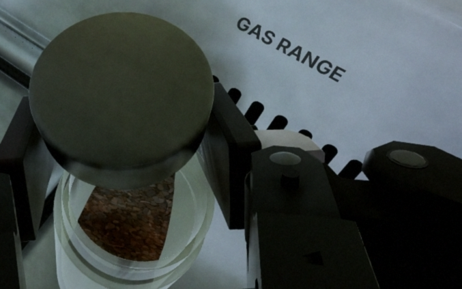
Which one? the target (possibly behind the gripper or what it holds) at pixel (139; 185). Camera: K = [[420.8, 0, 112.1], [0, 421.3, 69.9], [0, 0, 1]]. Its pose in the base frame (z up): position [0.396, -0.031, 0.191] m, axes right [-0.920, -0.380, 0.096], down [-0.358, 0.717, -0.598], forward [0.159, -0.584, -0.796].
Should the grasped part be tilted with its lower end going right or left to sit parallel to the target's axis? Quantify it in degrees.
8° left

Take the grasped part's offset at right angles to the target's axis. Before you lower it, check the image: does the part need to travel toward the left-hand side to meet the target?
No

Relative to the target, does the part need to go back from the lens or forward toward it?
Forward toward the lens, 17 mm.

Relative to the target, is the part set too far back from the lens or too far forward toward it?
Too far back from the lens, 17 mm.

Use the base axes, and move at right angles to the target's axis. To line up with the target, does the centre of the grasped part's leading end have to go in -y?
no

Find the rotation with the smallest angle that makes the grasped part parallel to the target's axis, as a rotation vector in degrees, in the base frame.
[6, -7, 0]

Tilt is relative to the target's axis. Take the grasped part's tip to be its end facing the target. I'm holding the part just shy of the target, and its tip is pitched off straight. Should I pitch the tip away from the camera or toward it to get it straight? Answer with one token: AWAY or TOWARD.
TOWARD

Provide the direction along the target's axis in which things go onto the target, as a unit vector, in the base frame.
[0.00, 0.00, -1.00]

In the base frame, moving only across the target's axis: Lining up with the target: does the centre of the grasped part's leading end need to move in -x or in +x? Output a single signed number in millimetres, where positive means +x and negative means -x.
-11

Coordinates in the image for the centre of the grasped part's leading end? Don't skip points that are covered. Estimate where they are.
[122, 108]

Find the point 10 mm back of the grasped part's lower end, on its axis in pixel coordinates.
[120, 88]

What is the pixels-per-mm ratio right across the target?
4.1

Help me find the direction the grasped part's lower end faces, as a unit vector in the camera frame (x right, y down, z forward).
[0.06, 0.56, 0.83]

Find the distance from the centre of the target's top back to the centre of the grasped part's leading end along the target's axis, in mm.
5

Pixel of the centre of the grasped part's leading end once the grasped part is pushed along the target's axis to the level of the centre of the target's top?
[120, 118]

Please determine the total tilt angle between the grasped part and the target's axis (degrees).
10
